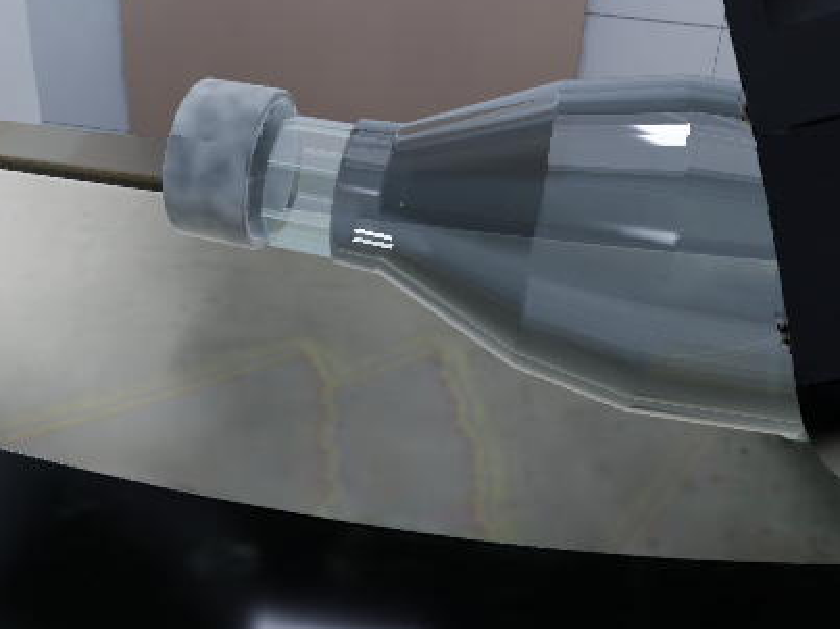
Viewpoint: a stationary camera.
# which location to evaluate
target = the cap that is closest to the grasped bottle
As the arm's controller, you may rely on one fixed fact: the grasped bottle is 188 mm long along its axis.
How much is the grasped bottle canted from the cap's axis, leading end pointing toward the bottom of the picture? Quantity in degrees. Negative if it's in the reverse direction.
0.3
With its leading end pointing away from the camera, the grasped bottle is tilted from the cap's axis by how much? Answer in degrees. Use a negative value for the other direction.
-0.3
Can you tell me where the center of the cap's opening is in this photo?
x=272, y=170
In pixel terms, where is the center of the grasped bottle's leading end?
x=284, y=179
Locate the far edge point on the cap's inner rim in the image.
x=292, y=174
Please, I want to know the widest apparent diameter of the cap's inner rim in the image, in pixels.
141 px
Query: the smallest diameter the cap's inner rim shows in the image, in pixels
42 px
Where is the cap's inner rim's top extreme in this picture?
x=285, y=100
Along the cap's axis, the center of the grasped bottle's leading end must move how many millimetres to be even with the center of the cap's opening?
2.8 mm
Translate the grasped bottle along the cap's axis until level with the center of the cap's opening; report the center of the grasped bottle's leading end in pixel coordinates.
x=269, y=176
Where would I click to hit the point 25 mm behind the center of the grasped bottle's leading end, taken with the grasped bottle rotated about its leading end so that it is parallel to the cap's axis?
x=423, y=204
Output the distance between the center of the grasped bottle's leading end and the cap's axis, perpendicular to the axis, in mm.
1.9 mm
